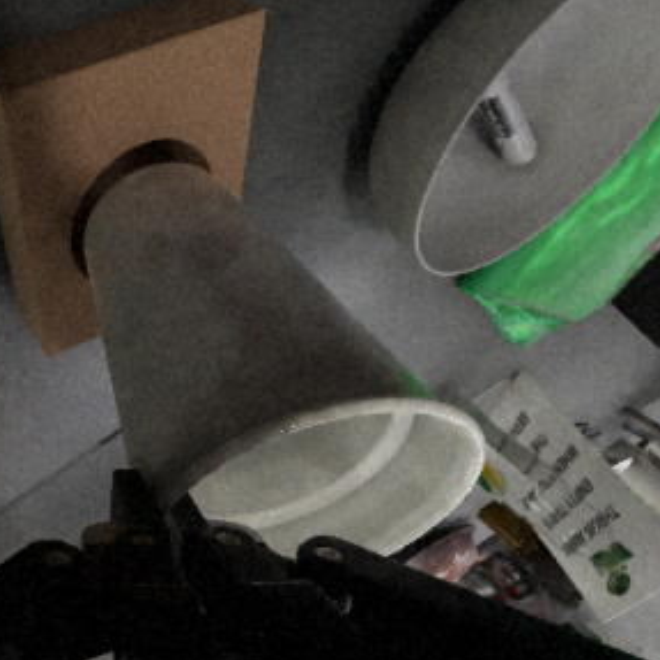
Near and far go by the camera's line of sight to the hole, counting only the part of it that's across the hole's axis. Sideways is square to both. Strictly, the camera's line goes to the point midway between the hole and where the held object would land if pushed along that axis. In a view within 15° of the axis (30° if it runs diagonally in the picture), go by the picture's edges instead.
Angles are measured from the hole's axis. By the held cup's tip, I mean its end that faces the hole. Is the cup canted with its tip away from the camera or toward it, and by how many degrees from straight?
Tip away from the camera, 12°
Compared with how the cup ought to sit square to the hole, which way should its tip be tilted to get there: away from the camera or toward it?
Toward it
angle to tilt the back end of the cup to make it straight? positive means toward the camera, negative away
-12°
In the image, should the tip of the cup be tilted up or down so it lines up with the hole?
down
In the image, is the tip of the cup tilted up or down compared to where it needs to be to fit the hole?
up
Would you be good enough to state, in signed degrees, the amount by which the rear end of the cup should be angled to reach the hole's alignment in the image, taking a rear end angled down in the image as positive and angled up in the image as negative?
-11°
